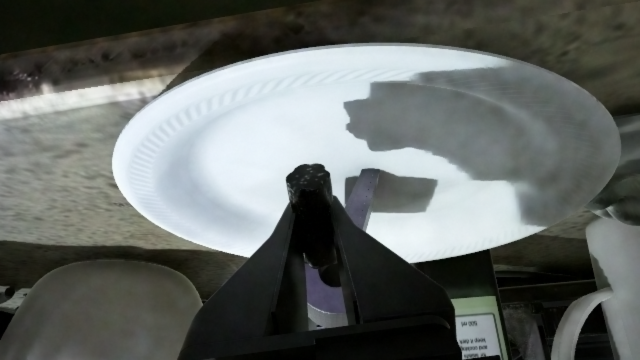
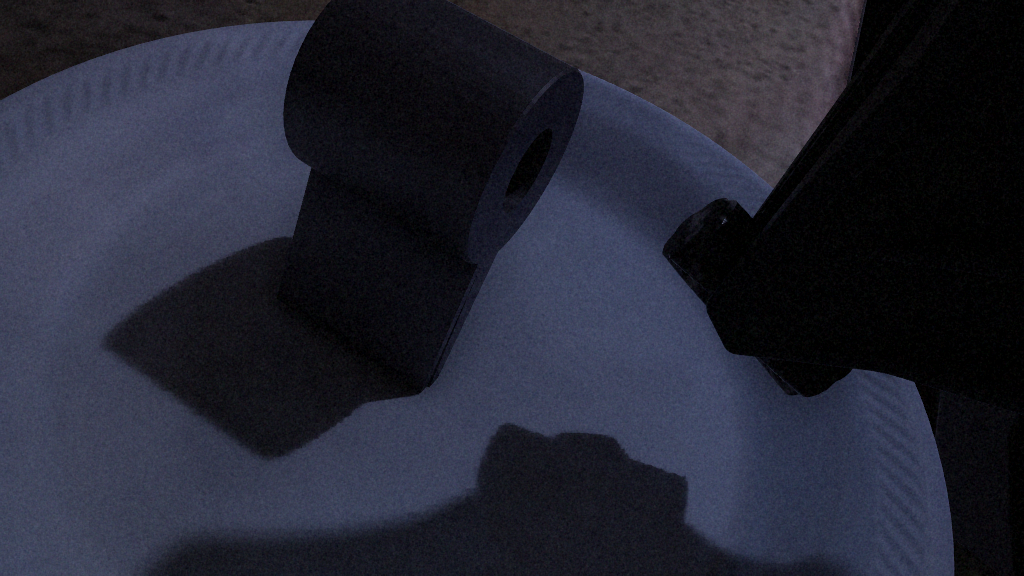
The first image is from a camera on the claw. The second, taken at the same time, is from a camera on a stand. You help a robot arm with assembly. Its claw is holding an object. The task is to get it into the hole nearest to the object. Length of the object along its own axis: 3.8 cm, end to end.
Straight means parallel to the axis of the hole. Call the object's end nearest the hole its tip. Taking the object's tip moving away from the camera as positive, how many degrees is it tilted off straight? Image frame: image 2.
-21.6°
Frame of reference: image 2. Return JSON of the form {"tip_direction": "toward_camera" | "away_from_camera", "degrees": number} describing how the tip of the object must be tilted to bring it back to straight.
{"tip_direction": "away_from_camera", "degrees": 21.6}
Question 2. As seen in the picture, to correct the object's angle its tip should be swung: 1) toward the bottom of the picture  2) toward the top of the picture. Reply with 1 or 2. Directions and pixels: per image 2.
1
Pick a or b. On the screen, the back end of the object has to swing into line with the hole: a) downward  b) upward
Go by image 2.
b
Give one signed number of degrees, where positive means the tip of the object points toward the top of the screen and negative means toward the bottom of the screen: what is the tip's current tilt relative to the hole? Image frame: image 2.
17.9
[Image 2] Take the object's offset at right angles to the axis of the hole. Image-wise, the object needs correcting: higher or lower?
Lower
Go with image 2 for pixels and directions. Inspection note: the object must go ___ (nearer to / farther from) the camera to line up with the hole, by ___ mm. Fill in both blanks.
Nearer to, 2.8 mm
